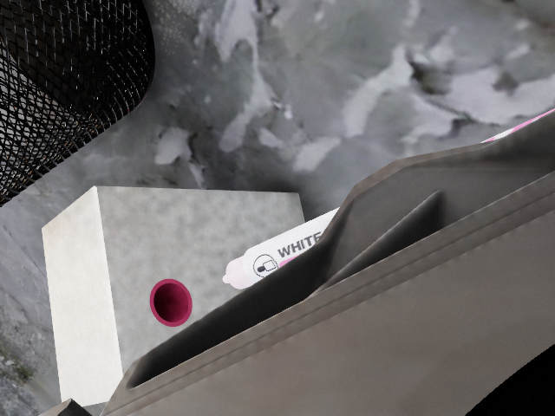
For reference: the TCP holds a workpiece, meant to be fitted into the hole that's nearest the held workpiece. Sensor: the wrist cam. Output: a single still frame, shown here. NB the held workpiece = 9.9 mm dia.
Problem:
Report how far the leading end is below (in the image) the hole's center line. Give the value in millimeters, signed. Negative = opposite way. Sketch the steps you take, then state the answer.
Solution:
Leading end at [224, 280], hole at [171, 302]
Gap along the axis ≈ 25.2 mm
Pushed straight in, it lands at [175, 300]
Its miss has a component of 0.6 px up in the image
Scale that way ≈ 3.41 px/mm
Offset = 0.6 / 3.41 = 0.2 mm
Answer: -0.2

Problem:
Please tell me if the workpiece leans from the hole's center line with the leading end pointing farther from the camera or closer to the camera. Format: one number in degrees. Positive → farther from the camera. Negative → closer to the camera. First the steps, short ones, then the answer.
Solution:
If it were straight, the workpiece would be seen about 38° from end-on
It's seen about 39° from end-on
Its back end leans 39 - 38 = 1° farther from the camera, so its leading end points closer to the camera
Answer: -1

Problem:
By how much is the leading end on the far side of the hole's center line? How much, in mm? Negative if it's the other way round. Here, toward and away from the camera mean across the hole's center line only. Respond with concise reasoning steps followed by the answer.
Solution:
Leading end at [224, 280], hole at [171, 302]
Gap along the axis ≈ 25.2 mm
Pushed straight in, it lands at [175, 300]
Its miss has a component of 4.8 px farther from the camera
Scale that way ≈ 2.93 px/mm
Offset = 4.8 / 2.93 = 1.6 mm
Answer: 1.6
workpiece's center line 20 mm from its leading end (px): [272, 260]
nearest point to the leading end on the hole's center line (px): [220, 282]
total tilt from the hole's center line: 1°
